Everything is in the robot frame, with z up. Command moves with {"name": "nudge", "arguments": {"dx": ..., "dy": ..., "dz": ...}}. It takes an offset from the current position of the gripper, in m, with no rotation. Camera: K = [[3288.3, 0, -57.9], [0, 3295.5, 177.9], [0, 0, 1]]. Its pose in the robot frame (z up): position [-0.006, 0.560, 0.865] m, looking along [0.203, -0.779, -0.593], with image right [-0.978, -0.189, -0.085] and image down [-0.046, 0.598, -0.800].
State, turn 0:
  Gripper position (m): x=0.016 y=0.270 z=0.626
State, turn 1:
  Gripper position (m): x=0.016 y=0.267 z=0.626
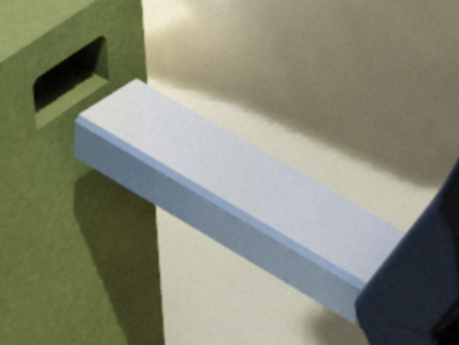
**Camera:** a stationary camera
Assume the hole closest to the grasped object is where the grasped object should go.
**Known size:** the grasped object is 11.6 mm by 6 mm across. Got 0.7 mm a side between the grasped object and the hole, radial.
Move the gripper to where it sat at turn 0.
{"name": "nudge", "arguments": {"dx": 0.000, "dy": 0.003, "dz": 0.000}}
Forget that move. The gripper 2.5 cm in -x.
{"name": "nudge", "arguments": {"dx": -0.025, "dy": 0.000, "dz": 0.000}}
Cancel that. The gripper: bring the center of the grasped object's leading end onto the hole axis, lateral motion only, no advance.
{"name": "nudge", "arguments": {"dx": 0.000, "dy": 0.000, "dz": 0.003}}
